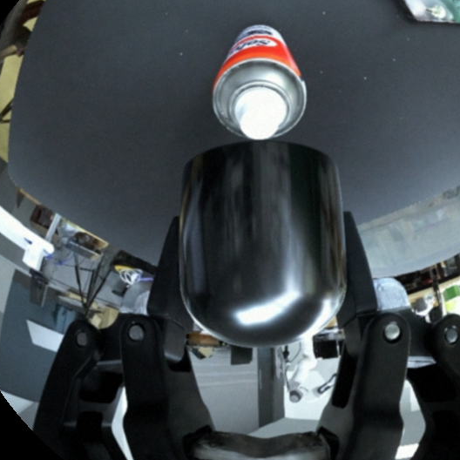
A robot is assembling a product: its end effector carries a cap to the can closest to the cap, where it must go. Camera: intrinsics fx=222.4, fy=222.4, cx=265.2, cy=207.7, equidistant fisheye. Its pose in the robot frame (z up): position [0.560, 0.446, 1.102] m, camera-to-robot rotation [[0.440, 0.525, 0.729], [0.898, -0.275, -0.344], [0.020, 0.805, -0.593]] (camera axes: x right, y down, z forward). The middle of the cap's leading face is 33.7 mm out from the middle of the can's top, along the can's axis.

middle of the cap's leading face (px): (259, 180)
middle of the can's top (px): (259, 125)
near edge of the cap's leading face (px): (261, 139)
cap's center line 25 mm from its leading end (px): (262, 253)
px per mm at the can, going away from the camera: 1.8
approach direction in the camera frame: [-0.02, -0.81, 0.59]
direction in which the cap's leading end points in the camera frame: [-0.04, -0.97, 0.24]
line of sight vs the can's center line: 32°
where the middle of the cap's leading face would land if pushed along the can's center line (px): (259, 126)
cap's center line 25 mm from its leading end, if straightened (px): (260, 245)

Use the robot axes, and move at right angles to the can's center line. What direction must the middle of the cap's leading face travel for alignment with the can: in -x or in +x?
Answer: -x

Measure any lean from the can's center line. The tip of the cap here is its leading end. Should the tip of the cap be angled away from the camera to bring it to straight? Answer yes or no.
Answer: yes

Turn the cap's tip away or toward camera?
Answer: away

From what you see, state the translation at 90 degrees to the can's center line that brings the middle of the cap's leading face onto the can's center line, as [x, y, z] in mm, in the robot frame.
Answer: [-0.9, 0.1, 0.0]

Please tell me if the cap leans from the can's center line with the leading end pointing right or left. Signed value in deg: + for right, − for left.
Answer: -2

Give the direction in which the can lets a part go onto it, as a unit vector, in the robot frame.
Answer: [0.00, 0.00, -1.00]

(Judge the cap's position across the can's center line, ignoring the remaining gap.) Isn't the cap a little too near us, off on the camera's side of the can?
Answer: No
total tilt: 22°
